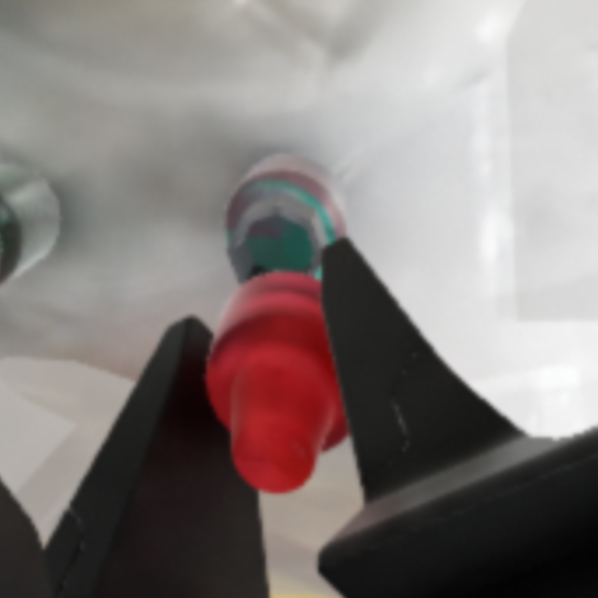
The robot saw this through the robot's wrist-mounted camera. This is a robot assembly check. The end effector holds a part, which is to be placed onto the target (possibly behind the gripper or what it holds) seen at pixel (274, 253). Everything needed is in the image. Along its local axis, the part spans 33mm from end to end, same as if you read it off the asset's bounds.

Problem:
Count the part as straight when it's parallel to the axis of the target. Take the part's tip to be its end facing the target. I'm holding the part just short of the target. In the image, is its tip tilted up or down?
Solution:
Up

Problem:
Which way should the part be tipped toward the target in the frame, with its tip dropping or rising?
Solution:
dropping

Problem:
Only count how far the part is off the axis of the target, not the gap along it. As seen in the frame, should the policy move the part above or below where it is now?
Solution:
Above

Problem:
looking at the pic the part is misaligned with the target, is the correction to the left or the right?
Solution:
to the left
